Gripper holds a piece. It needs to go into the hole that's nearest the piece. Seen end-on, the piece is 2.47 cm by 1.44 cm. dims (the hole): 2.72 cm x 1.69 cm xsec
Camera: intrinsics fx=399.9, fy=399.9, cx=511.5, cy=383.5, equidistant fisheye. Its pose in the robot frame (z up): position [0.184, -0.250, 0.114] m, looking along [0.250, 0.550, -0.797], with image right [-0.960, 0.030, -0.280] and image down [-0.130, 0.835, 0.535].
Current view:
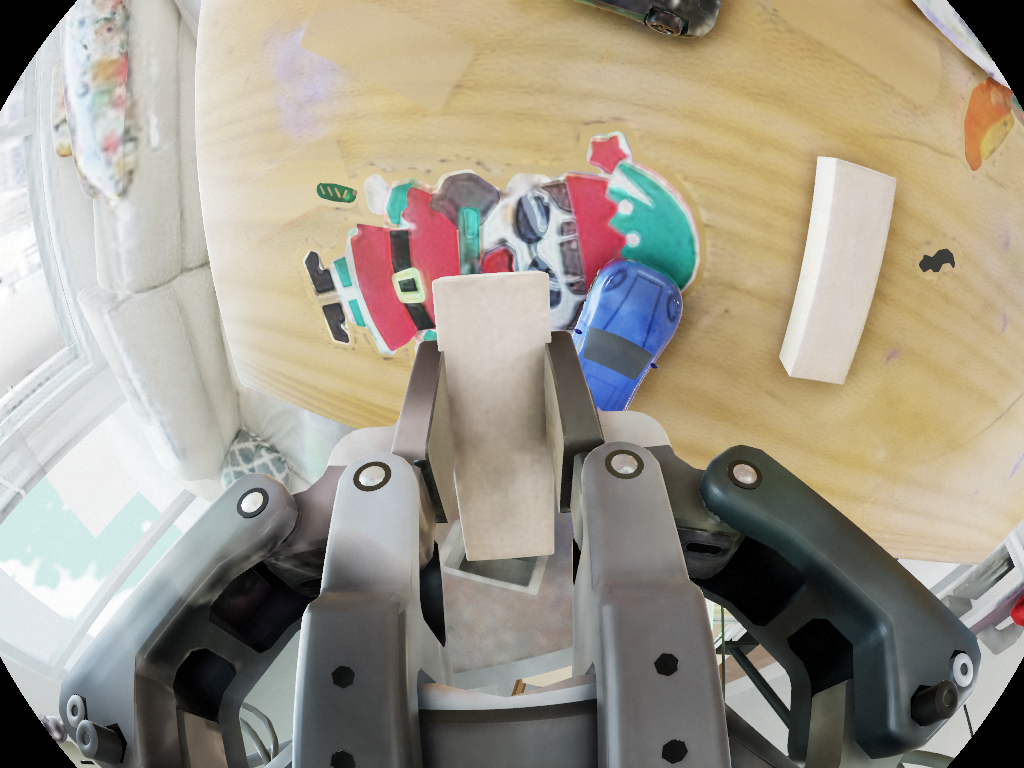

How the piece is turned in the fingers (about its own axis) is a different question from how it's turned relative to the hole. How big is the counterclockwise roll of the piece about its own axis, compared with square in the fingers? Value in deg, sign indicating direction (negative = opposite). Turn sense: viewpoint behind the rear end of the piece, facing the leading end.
2
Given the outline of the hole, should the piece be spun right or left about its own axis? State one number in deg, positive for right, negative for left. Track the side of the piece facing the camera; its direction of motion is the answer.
-21
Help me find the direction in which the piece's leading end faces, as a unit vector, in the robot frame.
[-0.10, 0.97, 0.24]
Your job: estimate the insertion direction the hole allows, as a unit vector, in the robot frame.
[-0.02, 1.00, 0.00]
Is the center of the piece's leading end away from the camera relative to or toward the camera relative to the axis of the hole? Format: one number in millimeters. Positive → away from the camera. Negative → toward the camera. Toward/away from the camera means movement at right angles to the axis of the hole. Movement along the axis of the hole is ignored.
-1.9
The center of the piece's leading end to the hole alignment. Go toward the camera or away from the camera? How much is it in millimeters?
1.9 mm away
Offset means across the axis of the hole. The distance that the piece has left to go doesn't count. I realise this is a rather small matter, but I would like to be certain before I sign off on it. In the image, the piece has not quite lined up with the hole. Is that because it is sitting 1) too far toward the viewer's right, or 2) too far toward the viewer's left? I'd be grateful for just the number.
1
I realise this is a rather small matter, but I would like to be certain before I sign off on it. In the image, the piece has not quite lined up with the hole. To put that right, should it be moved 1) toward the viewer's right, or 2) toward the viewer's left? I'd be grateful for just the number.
2
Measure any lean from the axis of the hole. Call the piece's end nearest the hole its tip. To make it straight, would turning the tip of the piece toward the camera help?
No
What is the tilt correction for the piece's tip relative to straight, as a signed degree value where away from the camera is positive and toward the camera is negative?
+15°
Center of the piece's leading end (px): [509, 542]
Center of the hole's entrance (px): [493, 555]
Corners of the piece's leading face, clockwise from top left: [468, 530], [547, 524], [554, 555], [466, 561]
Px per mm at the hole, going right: 3.2
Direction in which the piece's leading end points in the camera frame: [0.05, 0.95, 0.32]
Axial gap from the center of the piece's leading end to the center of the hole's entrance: 8.6 mm
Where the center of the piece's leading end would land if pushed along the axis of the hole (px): [510, 558]
